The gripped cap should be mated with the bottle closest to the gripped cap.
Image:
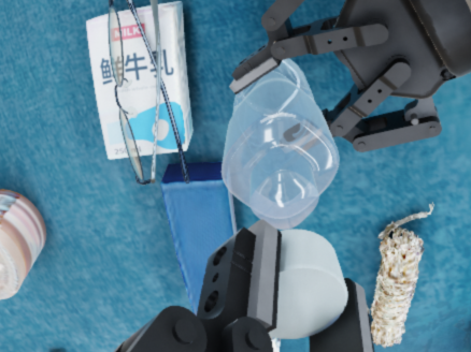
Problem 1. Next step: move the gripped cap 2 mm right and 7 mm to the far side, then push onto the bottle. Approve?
No. That move goes the wrong way. Move the gripped cap 2 mm right and 7 mm to the near side. Then guide it straight on.
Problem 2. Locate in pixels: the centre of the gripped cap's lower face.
[290, 269]
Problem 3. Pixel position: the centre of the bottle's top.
[284, 201]
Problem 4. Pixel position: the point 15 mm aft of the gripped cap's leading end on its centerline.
[295, 299]
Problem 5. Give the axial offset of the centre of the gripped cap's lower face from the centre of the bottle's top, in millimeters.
33 mm
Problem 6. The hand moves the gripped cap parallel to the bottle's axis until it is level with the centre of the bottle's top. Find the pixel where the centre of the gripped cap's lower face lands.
[282, 217]
